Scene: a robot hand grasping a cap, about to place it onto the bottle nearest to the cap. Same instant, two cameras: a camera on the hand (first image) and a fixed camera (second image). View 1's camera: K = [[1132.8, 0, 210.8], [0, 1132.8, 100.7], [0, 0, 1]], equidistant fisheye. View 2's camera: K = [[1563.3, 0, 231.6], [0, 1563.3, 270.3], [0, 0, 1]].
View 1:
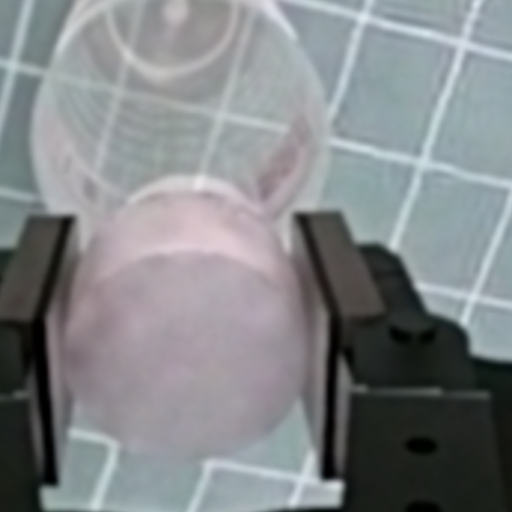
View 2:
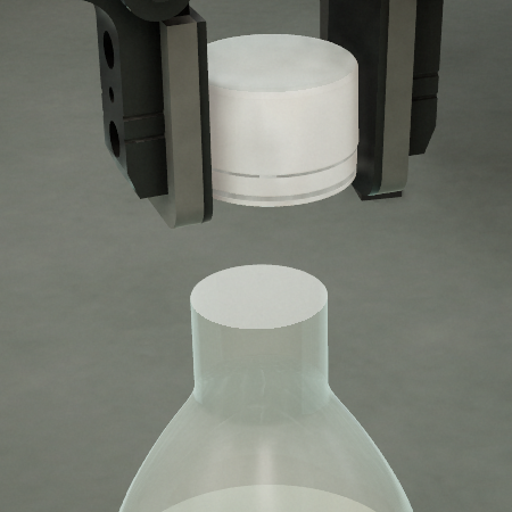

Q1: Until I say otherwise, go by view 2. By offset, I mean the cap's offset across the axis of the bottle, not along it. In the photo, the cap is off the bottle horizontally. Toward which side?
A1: The right side
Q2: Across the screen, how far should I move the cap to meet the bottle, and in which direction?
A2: 2.7 mm to the left
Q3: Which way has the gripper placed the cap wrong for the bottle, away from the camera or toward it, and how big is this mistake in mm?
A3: Toward the camera, 4.3 mm.
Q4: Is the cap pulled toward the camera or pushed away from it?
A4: pulled
